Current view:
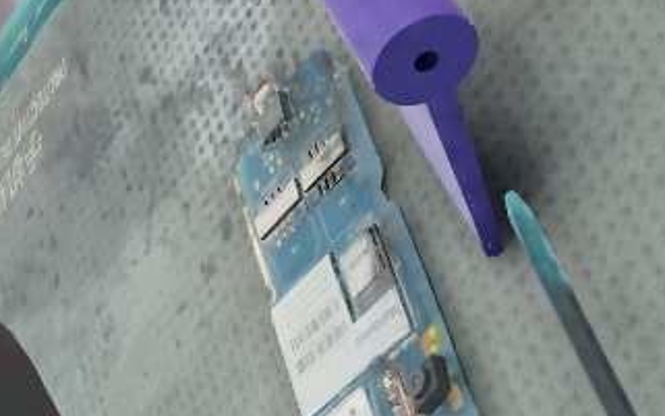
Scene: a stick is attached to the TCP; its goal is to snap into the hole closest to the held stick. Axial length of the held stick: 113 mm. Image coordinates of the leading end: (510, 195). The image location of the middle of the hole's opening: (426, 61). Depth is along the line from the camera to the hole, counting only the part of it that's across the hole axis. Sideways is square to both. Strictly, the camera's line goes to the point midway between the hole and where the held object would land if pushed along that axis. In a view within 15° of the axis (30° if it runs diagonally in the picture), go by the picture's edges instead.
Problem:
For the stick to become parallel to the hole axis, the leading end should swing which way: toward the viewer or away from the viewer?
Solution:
toward

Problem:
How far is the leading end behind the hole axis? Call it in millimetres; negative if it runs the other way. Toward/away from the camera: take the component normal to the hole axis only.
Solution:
7.0

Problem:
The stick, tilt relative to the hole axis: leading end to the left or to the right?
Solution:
right

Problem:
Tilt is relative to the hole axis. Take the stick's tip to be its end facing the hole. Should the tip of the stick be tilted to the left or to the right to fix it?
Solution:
The tip should be tilted to the left.
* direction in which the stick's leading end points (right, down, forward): [-0.34, -0.72, 0.61]
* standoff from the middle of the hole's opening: 26.8 mm
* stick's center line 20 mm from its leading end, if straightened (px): (569, 287)
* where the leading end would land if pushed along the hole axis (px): (439, 86)
